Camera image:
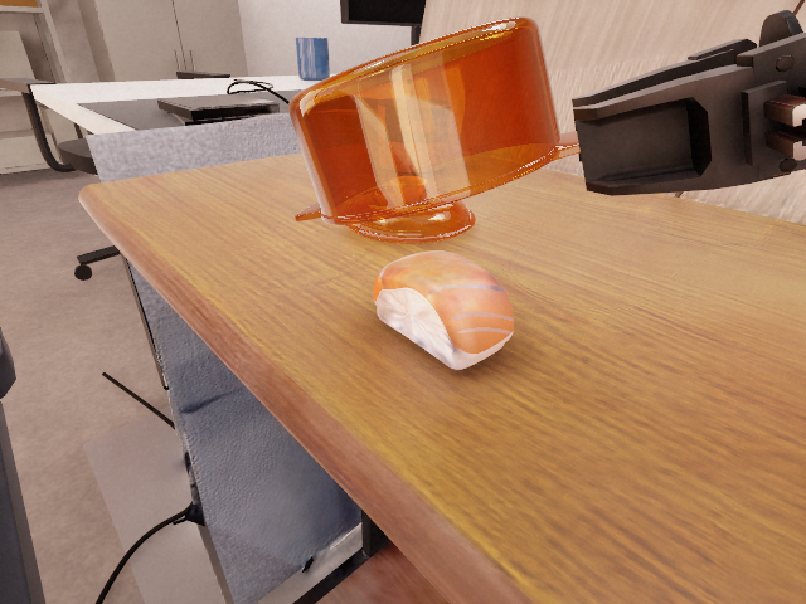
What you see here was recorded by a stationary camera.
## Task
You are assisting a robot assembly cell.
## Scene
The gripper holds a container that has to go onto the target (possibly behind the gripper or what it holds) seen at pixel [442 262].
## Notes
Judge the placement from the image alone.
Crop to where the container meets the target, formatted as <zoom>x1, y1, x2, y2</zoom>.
<zoom>160, 0, 620, 460</zoom>
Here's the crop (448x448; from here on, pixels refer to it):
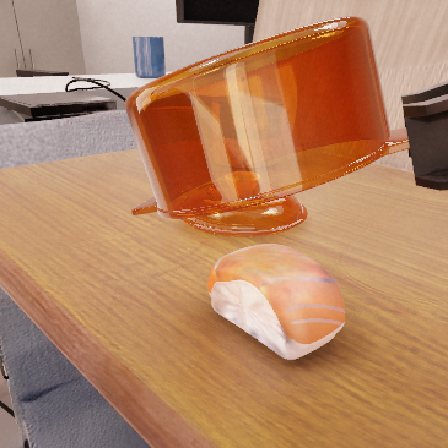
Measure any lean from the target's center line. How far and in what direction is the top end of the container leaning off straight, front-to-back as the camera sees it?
5° away from the camera
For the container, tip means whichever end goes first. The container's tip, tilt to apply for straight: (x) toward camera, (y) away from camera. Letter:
y
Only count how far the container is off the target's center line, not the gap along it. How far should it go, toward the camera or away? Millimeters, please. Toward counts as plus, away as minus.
+5.2 mm
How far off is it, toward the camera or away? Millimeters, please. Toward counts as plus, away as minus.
-5.2 mm
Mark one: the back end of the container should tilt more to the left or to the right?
right
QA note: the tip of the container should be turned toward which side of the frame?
Left
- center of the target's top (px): (275, 255)
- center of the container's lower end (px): (271, 175)
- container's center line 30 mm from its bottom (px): (247, 87)
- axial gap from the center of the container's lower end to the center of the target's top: 29.0 mm
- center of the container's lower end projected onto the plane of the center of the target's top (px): (267, 249)
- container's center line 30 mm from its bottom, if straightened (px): (275, 83)
